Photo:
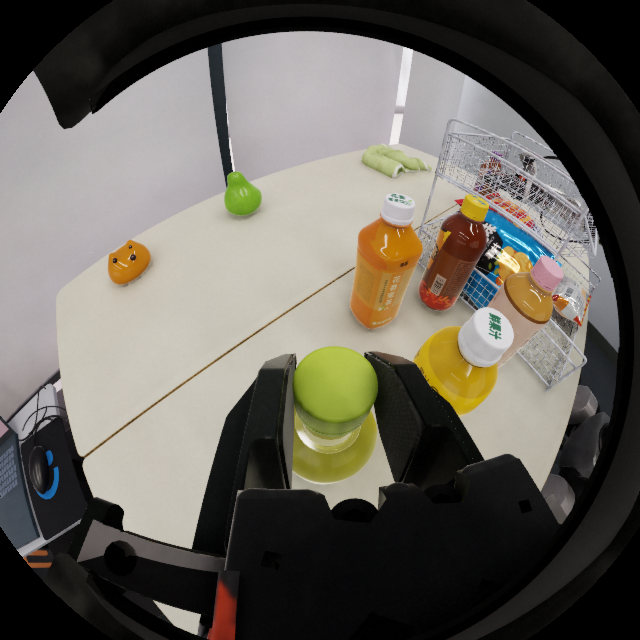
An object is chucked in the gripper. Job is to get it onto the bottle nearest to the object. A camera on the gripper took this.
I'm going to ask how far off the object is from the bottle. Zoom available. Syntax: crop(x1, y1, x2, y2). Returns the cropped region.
crop(290, 340, 410, 460)
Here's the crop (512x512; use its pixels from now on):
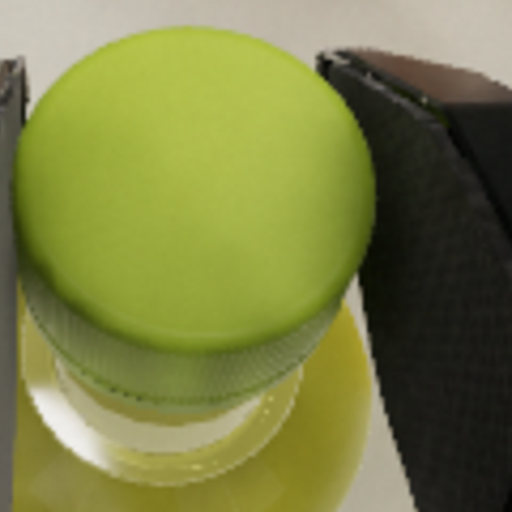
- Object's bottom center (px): (181, 260)
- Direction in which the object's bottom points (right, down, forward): [-0.02, 0.64, 0.77]
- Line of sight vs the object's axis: 22.3°
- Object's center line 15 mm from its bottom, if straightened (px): (191, 200)
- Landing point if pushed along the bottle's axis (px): (176, 287)

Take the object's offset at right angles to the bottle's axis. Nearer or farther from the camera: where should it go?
nearer

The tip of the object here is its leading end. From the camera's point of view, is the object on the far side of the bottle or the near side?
The far side

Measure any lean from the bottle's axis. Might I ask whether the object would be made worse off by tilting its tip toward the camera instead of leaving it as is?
Yes

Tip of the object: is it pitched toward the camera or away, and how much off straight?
Toward, 3.6°

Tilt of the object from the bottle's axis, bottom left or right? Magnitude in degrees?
0.0°
